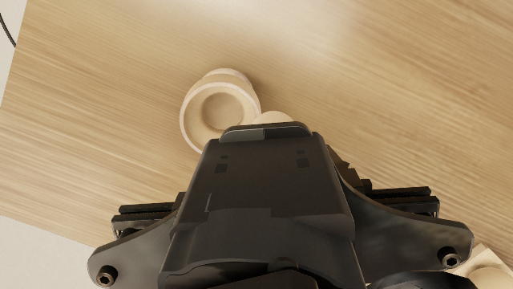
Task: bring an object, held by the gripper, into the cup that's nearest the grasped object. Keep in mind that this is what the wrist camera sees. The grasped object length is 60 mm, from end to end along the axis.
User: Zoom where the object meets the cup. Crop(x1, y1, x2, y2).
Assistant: crop(150, 0, 420, 270)
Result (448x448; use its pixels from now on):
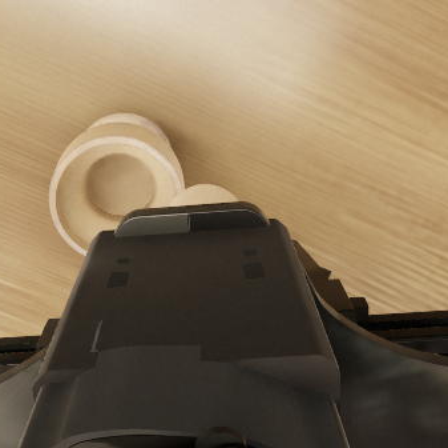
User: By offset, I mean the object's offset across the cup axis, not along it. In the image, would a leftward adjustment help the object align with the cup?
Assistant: Yes
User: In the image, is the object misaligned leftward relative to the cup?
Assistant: No
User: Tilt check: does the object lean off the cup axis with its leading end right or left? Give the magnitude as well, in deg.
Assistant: Right, 4°
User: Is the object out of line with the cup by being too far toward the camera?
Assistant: Yes
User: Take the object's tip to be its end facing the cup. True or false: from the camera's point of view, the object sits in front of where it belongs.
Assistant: True
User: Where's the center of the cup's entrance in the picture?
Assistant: (116, 202)
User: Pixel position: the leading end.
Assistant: (205, 222)
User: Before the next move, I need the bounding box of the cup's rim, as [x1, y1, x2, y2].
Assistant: [55, 143, 176, 258]
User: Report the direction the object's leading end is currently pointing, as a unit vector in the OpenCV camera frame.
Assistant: [0.05, -0.37, 0.93]
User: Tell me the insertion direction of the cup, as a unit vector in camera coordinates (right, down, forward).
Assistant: [-0.03, -0.37, 0.93]
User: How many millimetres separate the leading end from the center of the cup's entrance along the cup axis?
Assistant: 26 mm
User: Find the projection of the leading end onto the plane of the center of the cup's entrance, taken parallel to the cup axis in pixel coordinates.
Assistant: (200, 196)
